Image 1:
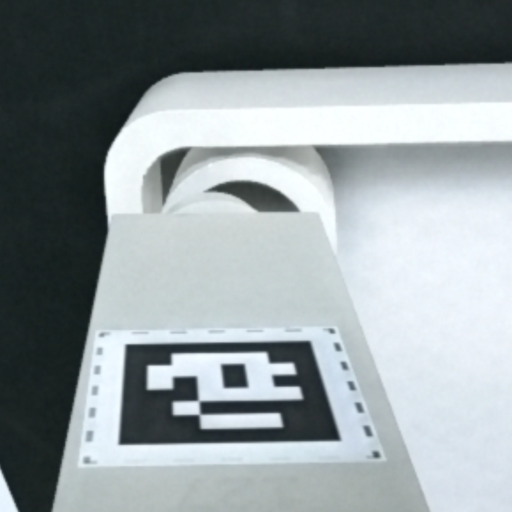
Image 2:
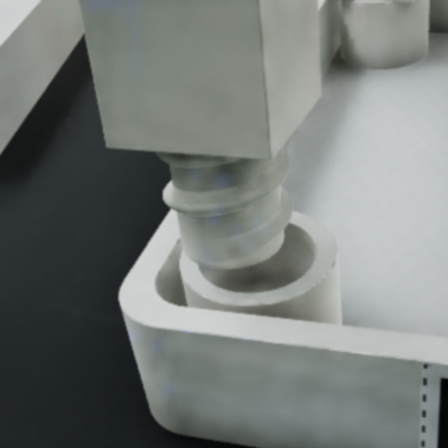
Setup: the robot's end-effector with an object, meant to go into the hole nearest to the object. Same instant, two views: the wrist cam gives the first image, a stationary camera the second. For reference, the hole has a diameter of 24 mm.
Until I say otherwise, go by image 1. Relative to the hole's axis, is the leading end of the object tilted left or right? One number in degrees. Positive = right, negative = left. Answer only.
-6
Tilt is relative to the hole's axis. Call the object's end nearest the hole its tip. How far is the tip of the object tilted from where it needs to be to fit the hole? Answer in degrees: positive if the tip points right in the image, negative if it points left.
-6°
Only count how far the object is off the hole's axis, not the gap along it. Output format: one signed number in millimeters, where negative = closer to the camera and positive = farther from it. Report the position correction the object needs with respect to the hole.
1.4
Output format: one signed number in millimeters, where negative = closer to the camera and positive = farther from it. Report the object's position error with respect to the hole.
-1.4
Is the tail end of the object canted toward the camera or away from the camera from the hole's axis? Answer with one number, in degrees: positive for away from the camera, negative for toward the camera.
-2
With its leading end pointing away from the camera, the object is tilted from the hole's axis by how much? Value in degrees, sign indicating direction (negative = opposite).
2
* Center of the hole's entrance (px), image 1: (242, 245)
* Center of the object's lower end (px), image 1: (210, 245)
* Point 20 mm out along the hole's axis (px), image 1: (235, 290)
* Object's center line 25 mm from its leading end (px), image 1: (214, 304)
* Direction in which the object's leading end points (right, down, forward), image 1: [0.01, -0.46, 0.89]
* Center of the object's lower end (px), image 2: (233, 244)
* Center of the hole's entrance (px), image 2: (256, 253)
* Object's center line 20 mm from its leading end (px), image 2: (223, 150)
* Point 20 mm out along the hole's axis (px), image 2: (245, 170)
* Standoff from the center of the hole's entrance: 6.1 mm
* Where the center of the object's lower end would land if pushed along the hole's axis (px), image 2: (237, 268)
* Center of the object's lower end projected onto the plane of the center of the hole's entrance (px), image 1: (213, 232)
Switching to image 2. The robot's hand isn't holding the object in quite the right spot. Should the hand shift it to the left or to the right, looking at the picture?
It should shift it to the right.
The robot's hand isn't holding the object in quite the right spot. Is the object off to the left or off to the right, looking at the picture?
It's off to the left.
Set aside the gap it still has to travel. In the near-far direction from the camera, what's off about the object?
It's too near the camera.
